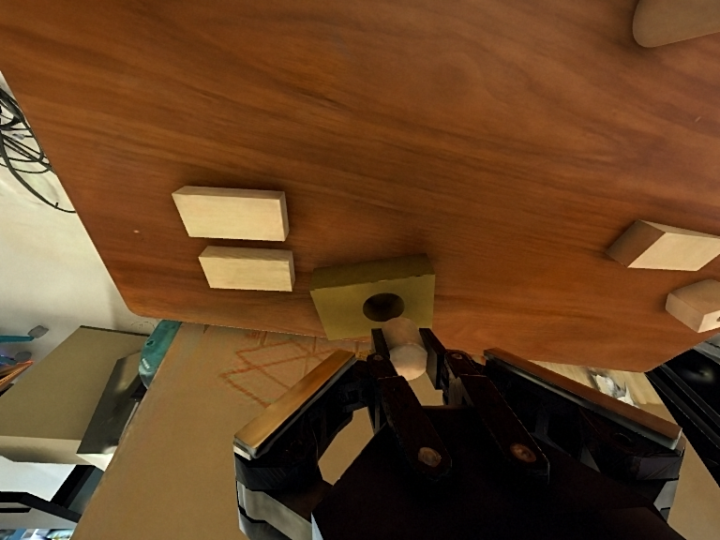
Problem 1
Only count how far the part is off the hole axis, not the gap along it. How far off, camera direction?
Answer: 11.1 mm too far from the camera.
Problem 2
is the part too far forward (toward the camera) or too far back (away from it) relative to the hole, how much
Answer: too far back, 11.1 mm
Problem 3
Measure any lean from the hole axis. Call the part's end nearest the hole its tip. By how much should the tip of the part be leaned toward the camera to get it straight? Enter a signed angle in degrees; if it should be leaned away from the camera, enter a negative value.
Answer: 17°
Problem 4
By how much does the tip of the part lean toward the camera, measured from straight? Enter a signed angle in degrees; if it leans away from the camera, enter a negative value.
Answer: -17°
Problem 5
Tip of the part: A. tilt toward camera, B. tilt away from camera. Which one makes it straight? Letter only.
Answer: A
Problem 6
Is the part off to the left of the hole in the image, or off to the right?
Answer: It's off to the right.
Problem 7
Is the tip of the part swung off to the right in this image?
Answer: No.
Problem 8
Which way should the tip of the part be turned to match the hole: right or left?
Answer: Right
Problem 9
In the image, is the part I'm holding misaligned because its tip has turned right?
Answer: No
